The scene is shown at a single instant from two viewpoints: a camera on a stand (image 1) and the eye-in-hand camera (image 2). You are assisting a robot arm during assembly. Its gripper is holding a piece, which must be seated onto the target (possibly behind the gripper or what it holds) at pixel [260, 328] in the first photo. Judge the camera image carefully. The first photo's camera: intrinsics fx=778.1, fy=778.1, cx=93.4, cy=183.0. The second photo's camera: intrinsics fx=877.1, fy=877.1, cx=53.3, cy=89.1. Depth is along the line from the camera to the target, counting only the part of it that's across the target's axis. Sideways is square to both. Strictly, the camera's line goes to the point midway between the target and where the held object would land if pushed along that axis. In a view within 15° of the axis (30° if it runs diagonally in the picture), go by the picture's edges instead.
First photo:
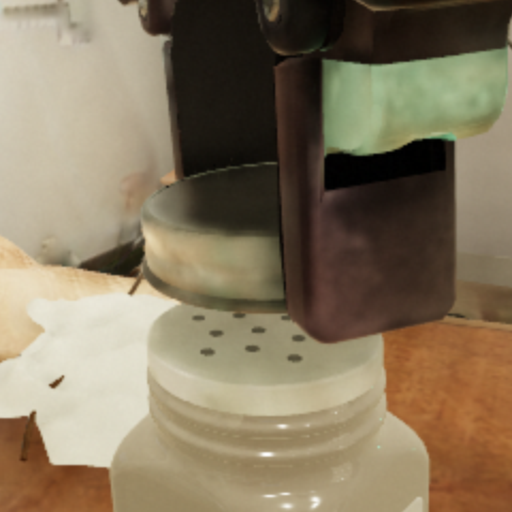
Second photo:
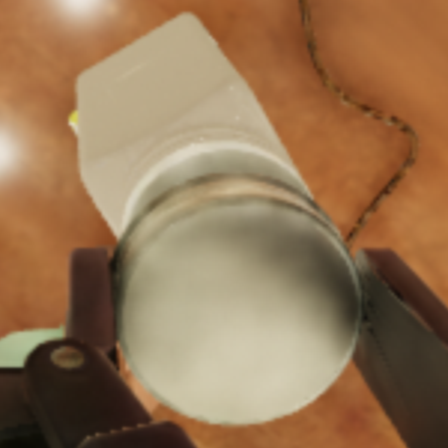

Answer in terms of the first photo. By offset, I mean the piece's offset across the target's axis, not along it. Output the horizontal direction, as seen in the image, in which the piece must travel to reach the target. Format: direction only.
left
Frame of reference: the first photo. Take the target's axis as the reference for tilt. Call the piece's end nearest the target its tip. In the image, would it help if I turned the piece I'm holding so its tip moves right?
No
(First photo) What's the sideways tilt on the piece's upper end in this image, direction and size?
Left, 2°
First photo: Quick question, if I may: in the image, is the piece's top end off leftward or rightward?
It is off 2° leftward.
